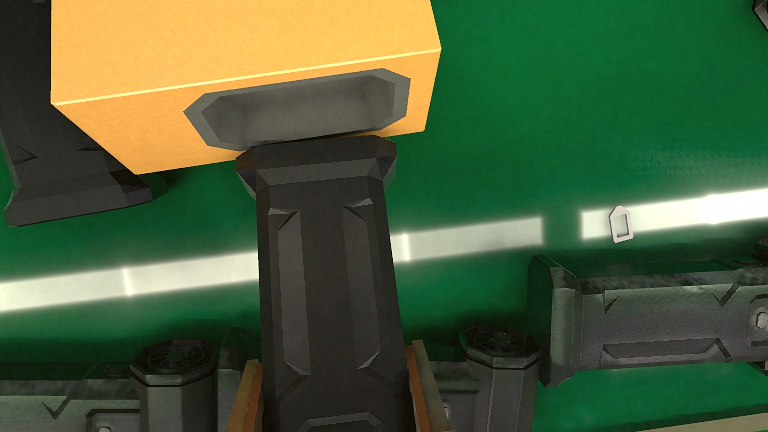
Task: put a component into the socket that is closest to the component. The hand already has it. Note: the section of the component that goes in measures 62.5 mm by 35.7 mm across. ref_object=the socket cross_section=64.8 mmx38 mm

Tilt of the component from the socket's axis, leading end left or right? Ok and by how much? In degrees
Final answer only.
3 degrees right
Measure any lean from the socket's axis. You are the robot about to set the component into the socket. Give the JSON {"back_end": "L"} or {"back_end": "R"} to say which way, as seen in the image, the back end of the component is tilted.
{"back_end": "L"}
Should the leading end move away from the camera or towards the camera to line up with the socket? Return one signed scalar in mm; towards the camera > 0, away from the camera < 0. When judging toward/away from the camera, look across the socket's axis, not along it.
+33.2
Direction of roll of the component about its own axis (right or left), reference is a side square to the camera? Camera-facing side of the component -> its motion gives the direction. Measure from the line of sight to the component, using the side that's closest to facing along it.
left
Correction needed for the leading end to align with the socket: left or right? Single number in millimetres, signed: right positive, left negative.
-3.0
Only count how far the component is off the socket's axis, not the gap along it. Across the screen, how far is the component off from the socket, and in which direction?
3.0 mm to the right
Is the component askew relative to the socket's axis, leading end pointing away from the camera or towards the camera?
away
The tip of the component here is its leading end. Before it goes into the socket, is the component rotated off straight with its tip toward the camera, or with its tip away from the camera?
It's rotated with its tip away from the camera.
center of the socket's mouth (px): [303, 114]
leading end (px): [318, 160]
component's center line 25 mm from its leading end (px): [323, 217]
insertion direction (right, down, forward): [-0.17, -0.94, 0.28]
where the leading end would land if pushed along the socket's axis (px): [317, 151]
